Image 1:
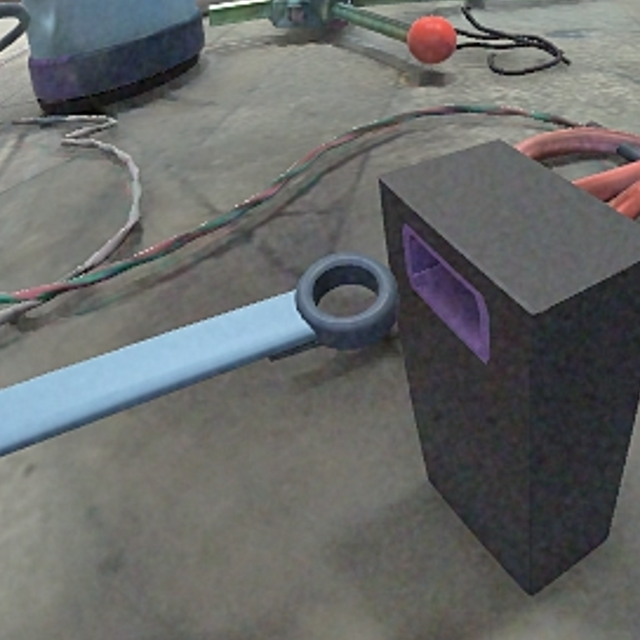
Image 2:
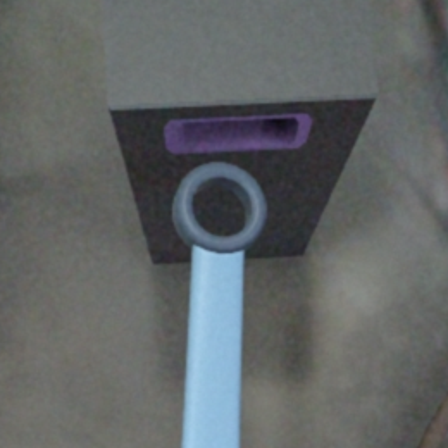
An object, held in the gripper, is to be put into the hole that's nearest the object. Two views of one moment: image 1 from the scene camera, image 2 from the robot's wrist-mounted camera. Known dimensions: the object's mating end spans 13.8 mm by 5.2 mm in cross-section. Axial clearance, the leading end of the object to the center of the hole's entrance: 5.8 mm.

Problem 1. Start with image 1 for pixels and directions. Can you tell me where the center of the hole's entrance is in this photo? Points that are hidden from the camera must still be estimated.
[442, 291]
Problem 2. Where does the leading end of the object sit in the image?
[394, 283]
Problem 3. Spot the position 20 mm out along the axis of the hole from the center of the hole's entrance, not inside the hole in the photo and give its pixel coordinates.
[310, 349]
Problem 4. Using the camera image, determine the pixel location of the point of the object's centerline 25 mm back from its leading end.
[219, 344]
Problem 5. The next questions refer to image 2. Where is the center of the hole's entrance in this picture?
[237, 134]
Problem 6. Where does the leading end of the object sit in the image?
[221, 166]
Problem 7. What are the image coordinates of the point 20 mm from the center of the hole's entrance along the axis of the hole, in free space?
[247, 261]
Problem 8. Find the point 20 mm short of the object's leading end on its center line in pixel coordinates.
[216, 297]
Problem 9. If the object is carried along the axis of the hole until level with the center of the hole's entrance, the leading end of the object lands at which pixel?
[218, 129]
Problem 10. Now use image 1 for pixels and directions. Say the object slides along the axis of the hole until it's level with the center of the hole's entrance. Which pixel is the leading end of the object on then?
[430, 268]
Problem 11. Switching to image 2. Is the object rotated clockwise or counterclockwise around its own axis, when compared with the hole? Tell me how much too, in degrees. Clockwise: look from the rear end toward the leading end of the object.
11 degrees clockwise
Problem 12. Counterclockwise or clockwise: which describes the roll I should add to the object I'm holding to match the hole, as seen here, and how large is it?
Counterclockwise, 11°.
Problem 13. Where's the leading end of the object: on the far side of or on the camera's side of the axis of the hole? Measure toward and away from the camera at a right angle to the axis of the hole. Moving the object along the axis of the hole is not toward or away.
camera's side
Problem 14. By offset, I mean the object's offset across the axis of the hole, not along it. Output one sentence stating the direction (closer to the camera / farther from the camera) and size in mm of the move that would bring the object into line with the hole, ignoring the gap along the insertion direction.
Move it 2.2 mm farther from the camera.
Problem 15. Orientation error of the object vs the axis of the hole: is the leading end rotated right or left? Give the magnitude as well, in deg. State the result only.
6 degrees right
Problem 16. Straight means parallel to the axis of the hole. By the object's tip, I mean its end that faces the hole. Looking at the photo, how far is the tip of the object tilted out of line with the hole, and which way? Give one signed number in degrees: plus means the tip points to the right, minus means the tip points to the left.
6°
